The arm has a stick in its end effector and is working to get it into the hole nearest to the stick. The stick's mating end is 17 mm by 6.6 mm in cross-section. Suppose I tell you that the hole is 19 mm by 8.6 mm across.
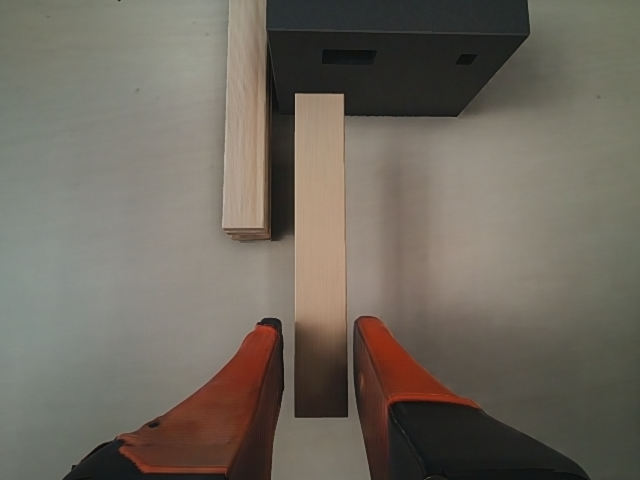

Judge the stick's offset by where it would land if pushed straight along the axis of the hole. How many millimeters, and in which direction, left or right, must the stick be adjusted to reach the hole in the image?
10.6 mm, right
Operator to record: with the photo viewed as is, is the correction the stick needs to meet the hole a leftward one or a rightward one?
Rightward
